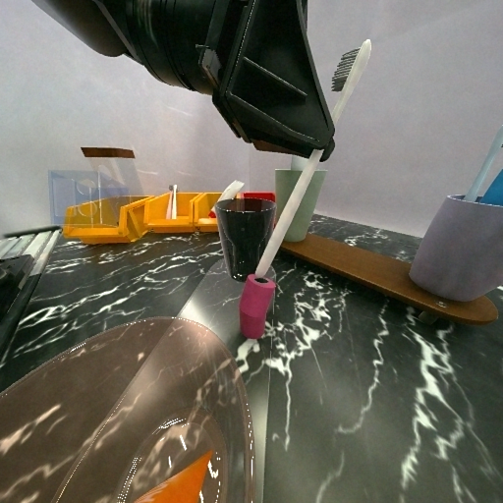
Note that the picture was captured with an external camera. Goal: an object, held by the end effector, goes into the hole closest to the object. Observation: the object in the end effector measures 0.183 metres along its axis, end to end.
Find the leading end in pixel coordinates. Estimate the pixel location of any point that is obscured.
[258, 277]
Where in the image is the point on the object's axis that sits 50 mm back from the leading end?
[280, 229]
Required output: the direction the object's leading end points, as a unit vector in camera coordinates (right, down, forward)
[-0.38, 0.89, 0.25]
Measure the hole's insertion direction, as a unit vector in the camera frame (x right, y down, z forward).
[-0.29, 0.94, 0.16]
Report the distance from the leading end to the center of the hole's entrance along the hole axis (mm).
2 mm
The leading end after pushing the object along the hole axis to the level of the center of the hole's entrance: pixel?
[257, 279]
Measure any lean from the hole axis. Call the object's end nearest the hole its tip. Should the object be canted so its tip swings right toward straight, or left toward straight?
Right
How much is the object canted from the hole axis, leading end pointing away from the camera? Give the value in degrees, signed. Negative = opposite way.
+5
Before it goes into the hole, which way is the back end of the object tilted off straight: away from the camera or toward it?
The back end is tilted 5° toward the camera.
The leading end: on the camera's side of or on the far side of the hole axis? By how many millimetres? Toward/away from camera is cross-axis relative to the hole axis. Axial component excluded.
Can't tell exactly from this view: probably between 10 mm to the camera's side and 3 mm to the far side. I'd look again from closer, or from another side.
